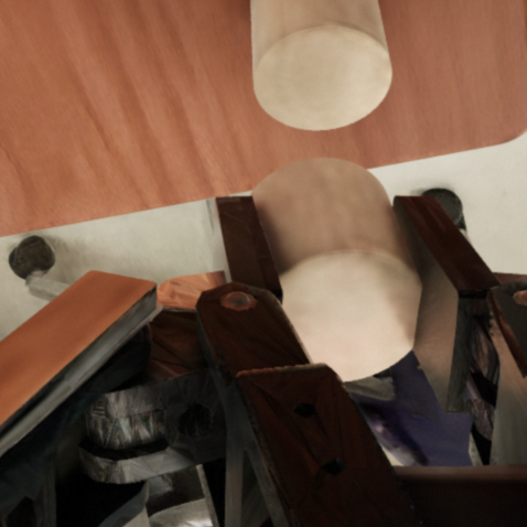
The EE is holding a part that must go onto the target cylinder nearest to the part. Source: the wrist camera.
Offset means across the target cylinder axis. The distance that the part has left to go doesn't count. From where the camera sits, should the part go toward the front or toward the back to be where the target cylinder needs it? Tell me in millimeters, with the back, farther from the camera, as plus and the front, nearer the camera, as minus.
-9.7 mm
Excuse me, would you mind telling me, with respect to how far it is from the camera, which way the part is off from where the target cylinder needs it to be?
Too far from the camera
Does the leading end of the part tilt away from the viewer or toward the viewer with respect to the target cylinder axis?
Away
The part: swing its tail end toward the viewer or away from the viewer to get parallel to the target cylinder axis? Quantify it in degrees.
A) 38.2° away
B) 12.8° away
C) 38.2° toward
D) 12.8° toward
B
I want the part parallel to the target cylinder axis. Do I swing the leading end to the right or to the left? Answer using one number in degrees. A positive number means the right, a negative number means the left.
+6.0
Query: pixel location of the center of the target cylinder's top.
(322, 82)
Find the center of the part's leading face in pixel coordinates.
(315, 219)
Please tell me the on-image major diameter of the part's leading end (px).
151 px
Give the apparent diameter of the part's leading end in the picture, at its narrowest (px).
119 px
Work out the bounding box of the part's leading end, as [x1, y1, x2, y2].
[241, 156, 390, 277]
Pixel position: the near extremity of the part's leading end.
(304, 157)
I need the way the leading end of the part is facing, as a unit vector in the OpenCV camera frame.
[0.01, -0.48, 0.87]
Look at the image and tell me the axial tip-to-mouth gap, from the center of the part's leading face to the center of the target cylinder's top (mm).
29.3 mm
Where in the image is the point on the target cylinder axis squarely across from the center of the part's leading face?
(336, 182)
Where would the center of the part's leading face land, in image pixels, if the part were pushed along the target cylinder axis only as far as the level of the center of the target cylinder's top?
(303, 118)
